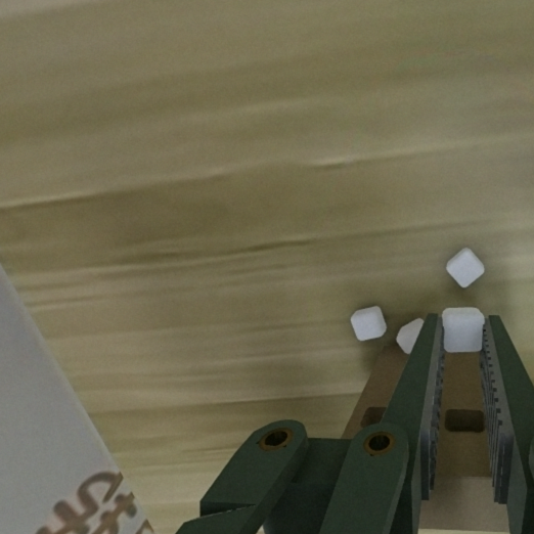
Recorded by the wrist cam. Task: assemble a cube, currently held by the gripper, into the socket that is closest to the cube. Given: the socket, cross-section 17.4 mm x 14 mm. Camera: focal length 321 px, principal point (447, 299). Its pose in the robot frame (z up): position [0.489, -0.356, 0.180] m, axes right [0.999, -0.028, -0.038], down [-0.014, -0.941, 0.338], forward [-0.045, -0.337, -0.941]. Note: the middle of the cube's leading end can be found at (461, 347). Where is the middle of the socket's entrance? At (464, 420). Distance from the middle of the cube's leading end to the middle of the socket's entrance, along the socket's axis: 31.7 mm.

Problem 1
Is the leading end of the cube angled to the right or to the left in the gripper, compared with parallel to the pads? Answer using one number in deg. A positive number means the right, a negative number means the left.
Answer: 0
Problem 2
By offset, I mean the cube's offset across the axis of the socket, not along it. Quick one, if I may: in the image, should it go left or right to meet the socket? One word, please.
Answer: right
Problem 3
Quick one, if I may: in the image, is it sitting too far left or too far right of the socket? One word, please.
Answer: left
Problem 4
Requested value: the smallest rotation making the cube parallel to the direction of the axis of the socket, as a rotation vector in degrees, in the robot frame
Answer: [4, 0, 0]
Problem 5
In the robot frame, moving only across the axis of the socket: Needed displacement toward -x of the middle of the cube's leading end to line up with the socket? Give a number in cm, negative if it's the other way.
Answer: -0.19
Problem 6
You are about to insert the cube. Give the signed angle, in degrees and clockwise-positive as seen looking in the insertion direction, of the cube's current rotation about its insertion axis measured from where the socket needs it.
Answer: -10°
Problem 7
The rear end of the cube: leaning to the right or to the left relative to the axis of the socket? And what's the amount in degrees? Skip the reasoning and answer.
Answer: 0 degrees
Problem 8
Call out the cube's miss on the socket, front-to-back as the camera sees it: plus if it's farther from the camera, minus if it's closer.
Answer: +6.9 mm
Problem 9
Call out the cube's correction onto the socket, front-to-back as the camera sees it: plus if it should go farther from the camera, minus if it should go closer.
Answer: -6.9 mm
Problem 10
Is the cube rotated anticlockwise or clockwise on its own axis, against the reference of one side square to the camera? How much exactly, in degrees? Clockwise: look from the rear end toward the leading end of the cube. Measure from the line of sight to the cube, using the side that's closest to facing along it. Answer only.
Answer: Anticlockwise, 11 degrees
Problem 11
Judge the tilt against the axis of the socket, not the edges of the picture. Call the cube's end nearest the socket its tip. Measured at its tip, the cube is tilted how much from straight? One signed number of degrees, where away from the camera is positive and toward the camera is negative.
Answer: -4°
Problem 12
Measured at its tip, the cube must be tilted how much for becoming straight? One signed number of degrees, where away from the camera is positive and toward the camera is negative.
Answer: +4°
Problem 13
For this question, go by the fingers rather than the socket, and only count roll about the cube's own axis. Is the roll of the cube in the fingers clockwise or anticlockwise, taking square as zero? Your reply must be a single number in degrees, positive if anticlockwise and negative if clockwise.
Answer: 9
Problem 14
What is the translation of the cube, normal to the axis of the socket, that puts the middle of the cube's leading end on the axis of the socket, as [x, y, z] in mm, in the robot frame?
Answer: [1.9, -0.1, 7.0]
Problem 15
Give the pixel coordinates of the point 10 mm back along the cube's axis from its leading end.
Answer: (462, 325)
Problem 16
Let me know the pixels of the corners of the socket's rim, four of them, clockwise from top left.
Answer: (445, 408), (483, 410), (486, 432), (443, 431)
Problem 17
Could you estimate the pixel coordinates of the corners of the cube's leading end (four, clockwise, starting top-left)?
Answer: (441, 342), (476, 340), (483, 353), (445, 354)
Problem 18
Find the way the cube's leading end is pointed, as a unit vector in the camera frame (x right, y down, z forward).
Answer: [-0.02, 0.96, 0.28]
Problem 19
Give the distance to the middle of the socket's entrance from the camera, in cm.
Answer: 14.9 cm
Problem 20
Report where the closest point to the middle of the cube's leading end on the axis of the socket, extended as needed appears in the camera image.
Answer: (466, 355)
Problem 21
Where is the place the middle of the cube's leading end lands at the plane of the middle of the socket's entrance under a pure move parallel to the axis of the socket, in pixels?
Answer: (460, 409)
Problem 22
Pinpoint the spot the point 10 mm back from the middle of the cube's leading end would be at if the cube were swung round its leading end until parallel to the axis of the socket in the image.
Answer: (462, 325)
